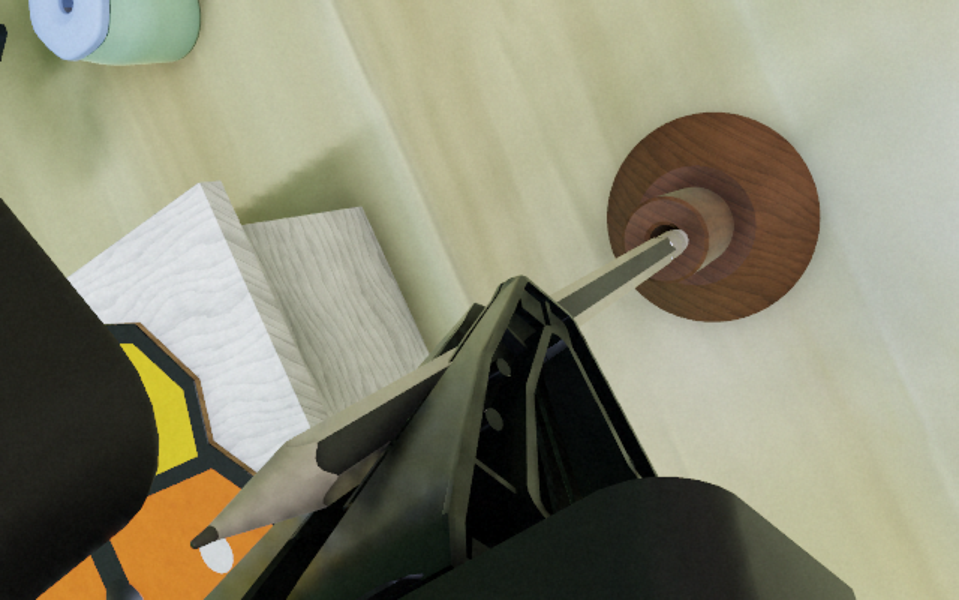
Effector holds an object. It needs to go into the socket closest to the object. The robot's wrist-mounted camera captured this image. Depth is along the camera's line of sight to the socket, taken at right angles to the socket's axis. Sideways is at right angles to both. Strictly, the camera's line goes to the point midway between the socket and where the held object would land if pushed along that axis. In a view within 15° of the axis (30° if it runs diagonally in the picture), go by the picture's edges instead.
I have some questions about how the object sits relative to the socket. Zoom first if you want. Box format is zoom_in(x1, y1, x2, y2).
zoom_in(630, 150, 780, 300)
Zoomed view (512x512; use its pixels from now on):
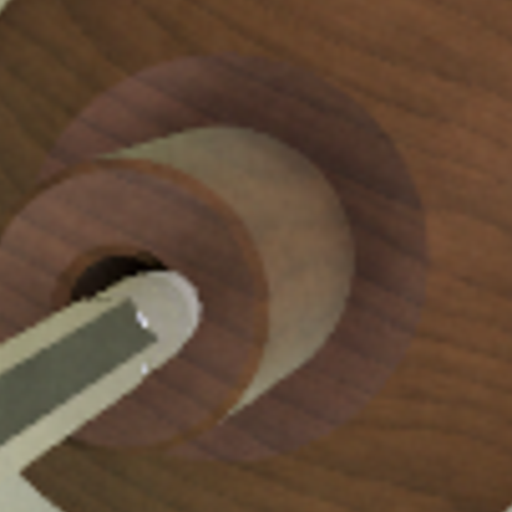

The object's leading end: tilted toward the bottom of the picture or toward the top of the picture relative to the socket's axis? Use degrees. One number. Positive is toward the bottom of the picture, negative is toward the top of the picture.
-1

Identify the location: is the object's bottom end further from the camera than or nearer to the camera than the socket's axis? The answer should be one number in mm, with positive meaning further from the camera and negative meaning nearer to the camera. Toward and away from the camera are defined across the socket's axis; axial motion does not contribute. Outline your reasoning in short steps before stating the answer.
Leading end at (163, 308), socket at (116, 309)
Gap along the axis ≈ 2.7 mm
Pushed straight in, it lands at (171, 304)
Its miss has a component of 51.5 px nearer to the camera
Scale that way ≈ 11.44 px/mm
Offset = 51.5 / 11.44 = 4.5 mm
Final answer: -4.5

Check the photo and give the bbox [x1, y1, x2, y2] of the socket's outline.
[58, 250, 174, 368]

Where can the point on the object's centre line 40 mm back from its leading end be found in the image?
(41, 384)

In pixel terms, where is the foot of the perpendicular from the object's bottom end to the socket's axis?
(108, 313)
